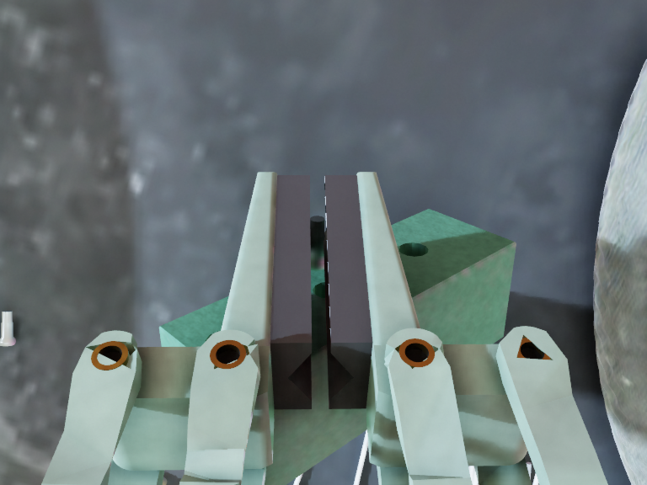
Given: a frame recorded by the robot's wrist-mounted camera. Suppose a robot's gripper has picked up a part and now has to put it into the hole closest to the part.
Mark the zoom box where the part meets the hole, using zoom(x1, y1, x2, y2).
zoom(240, 160, 380, 300)
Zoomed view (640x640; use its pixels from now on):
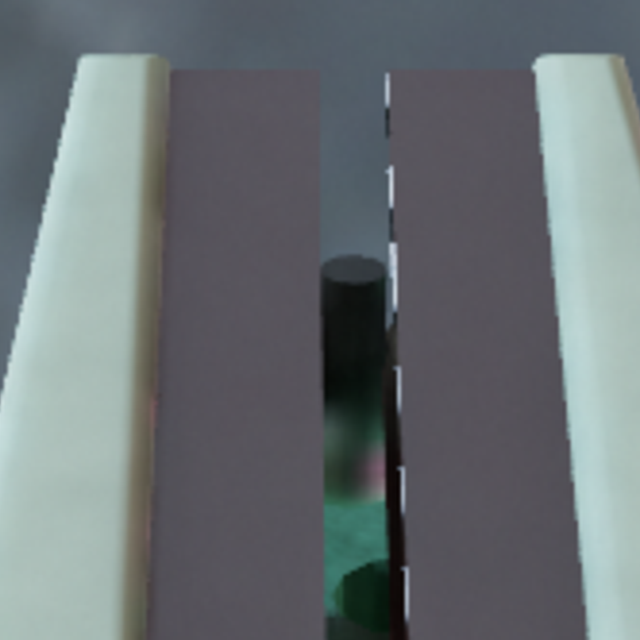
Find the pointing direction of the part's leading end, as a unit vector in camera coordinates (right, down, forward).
[-0.03, 0.89, 0.46]
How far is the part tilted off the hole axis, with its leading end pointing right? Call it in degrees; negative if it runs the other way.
-2
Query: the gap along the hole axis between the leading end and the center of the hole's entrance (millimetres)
4 mm
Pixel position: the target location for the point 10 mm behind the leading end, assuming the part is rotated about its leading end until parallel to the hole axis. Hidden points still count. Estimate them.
(346, 327)
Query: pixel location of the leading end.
(348, 488)
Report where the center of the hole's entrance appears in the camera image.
(408, 595)
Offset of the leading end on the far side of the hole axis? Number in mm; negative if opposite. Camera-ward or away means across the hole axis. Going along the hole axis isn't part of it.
5
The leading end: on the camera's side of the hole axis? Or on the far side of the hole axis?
far side
